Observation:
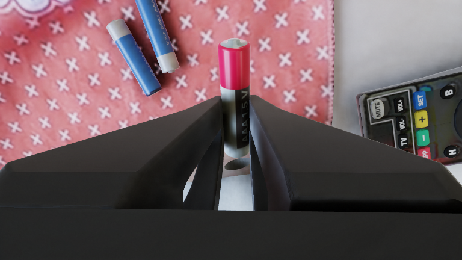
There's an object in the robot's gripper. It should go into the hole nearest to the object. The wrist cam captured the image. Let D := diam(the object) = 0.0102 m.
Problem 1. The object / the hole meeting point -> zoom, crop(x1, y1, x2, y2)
crop(200, 70, 320, 190)
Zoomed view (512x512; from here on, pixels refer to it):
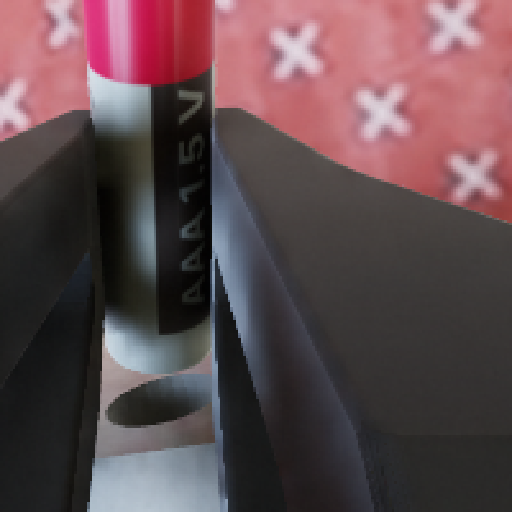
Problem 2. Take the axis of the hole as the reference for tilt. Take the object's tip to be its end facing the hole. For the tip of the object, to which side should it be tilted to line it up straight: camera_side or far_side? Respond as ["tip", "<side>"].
["tip", "camera_side"]
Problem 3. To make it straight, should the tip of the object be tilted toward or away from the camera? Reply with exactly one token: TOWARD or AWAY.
TOWARD
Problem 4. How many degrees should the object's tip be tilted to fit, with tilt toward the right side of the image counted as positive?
10°
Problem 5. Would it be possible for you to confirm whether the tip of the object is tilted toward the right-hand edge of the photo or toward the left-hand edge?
It is tilted toward the left-hand edge.
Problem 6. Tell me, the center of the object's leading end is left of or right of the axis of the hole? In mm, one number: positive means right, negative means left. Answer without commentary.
1.1
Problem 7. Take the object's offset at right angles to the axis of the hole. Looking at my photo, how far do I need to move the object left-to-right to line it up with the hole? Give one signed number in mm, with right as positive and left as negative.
-1.1 mm
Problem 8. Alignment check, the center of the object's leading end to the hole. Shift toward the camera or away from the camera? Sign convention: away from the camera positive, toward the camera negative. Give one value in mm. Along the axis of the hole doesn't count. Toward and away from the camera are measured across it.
-2.4
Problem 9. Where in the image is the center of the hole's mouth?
[163, 399]
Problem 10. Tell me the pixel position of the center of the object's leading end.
[160, 343]
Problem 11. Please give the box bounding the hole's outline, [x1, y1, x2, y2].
[105, 373, 222, 426]
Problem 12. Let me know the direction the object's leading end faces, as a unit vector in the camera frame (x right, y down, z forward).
[0.04, 0.82, 0.58]
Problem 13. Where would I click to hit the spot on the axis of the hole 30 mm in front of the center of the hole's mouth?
[77, 87]
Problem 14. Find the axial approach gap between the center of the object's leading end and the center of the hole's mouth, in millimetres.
4.5 mm
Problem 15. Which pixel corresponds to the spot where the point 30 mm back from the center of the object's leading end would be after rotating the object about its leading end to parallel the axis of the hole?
[74, 31]
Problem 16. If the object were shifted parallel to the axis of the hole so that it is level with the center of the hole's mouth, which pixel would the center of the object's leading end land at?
[172, 386]
